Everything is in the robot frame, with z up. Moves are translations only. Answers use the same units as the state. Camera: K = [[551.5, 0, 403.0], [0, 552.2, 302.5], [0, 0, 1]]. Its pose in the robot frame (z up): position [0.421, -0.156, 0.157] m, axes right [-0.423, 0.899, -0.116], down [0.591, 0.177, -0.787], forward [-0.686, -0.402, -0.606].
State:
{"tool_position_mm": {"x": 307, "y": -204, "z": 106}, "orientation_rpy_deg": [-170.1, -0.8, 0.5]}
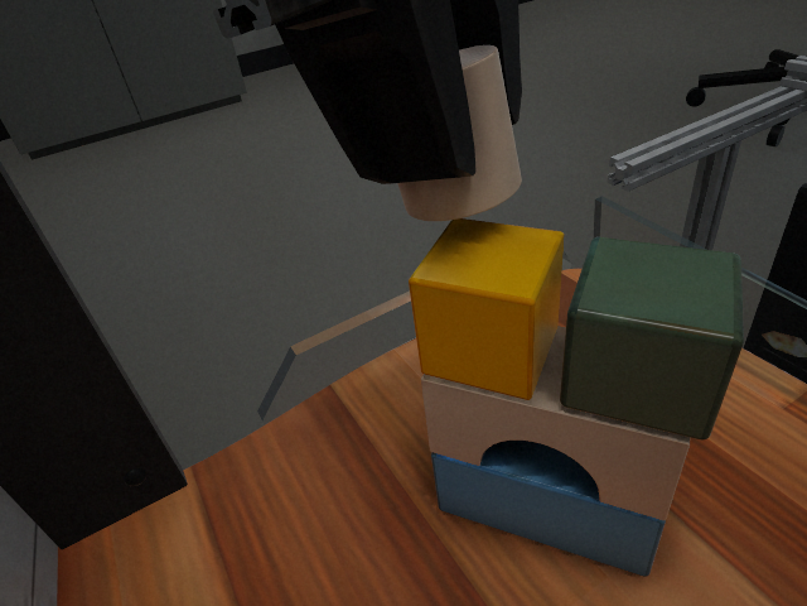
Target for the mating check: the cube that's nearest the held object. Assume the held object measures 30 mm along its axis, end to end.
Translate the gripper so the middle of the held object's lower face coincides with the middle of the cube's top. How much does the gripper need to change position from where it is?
{"x": 14, "y": 11, "z": -6}
